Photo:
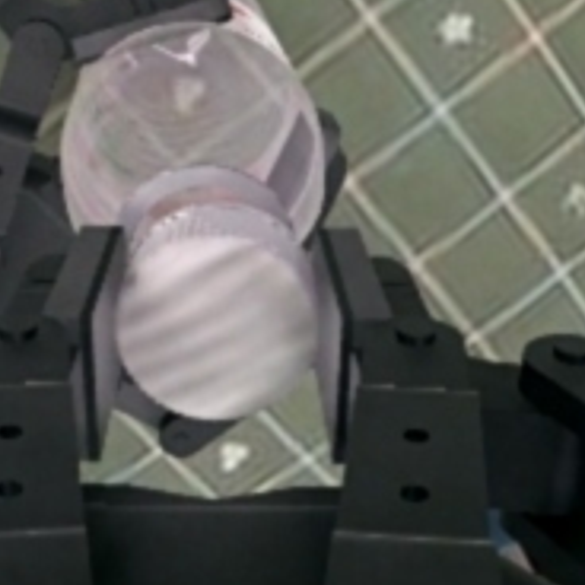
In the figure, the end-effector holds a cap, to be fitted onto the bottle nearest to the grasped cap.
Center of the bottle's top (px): (203, 254)
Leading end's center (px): (219, 293)
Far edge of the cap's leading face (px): (229, 378)
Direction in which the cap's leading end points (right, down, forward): [0.01, -0.19, 0.98]
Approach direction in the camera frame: [-0.07, -0.28, 0.96]
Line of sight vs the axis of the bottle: 24.5°
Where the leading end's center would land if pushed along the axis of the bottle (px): (213, 255)

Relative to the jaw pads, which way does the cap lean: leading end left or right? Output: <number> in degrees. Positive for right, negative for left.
0.4

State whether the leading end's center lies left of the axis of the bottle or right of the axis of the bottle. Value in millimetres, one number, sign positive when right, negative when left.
1.8

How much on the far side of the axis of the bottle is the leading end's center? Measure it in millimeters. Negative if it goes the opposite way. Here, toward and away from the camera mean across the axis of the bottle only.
0.4

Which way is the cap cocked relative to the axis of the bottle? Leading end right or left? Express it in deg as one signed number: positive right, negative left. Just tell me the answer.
4.0

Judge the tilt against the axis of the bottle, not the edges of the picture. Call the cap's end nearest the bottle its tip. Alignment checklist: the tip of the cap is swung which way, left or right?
right

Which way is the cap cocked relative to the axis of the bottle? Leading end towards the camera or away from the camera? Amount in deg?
5.8° away

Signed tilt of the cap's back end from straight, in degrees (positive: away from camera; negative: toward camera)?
-5.8°
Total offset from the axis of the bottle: 1.9 mm
